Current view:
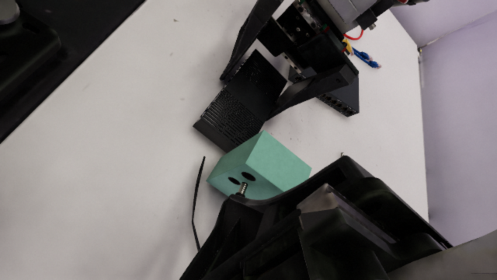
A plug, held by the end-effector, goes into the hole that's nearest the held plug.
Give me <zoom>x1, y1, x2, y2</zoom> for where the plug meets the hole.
<zoom>190, 140, 290, 240</zoom>
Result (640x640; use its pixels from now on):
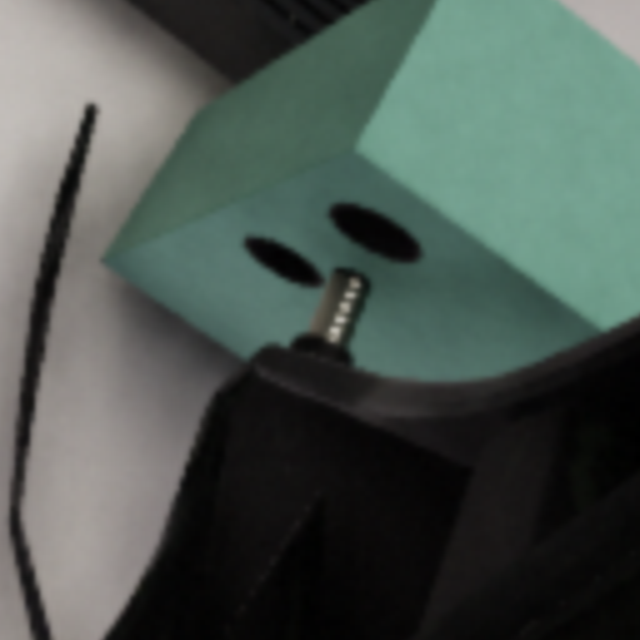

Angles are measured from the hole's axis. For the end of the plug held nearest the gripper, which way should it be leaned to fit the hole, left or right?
left

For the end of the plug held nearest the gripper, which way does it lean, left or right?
right

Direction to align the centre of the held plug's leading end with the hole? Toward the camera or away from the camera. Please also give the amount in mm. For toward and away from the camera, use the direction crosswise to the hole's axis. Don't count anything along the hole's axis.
Toward, 9 mm

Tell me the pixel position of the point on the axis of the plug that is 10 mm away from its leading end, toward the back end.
(324, 347)

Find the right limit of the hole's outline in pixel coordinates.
(415, 255)

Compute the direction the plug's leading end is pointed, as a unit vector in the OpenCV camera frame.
[0.34, -0.77, 0.54]

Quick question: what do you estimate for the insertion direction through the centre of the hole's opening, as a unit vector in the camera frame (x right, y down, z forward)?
[0.44, -0.75, 0.50]

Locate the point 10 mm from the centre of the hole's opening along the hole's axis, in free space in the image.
(338, 302)

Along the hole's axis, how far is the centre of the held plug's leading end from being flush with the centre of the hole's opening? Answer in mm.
3 mm

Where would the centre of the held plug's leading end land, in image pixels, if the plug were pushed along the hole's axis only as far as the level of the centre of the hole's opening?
(363, 256)

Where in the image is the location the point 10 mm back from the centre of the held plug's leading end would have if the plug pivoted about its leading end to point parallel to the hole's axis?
(317, 344)
